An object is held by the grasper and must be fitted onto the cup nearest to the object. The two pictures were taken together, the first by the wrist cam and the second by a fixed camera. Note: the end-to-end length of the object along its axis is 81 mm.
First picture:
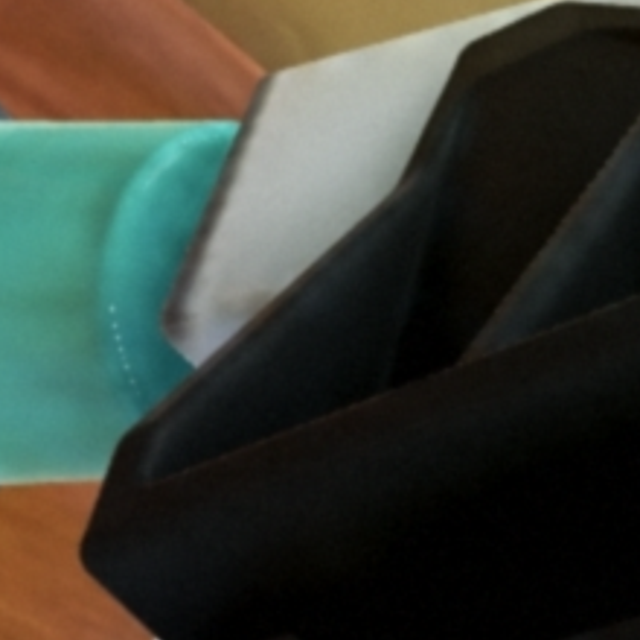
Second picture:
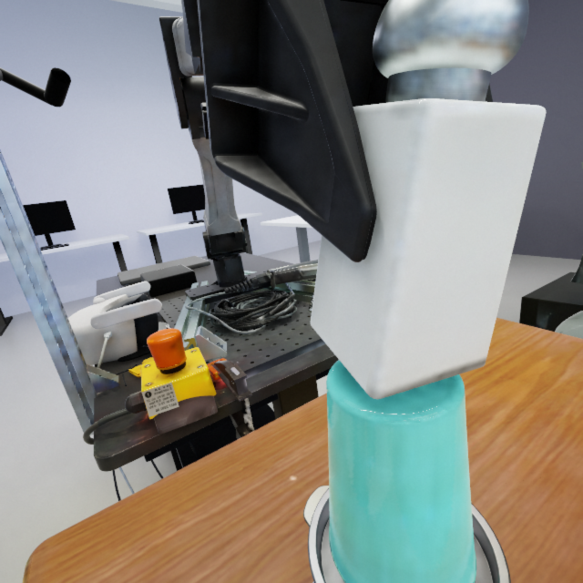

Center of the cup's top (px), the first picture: (245,295)
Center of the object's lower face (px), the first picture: (313,295)
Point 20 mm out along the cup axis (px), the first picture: (384,292)
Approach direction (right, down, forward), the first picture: [-0.81, 0.09, 0.58]
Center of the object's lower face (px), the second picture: (389,343)
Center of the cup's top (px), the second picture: (391,374)
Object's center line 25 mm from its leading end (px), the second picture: (404,261)
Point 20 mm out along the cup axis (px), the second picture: (388,311)
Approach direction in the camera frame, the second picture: [0.13, 0.94, 0.30]
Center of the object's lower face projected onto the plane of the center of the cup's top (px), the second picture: (390,374)
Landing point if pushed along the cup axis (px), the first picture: (245,296)
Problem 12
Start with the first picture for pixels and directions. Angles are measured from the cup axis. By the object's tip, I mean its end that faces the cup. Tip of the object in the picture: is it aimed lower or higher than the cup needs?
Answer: lower
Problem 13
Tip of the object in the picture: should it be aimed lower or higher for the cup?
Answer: higher
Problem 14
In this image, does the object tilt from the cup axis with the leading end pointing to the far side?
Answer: No
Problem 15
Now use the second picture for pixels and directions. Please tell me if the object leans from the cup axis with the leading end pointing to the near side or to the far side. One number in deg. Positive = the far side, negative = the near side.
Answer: 6
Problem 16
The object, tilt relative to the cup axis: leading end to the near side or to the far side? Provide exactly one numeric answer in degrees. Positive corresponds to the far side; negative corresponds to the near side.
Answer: 6
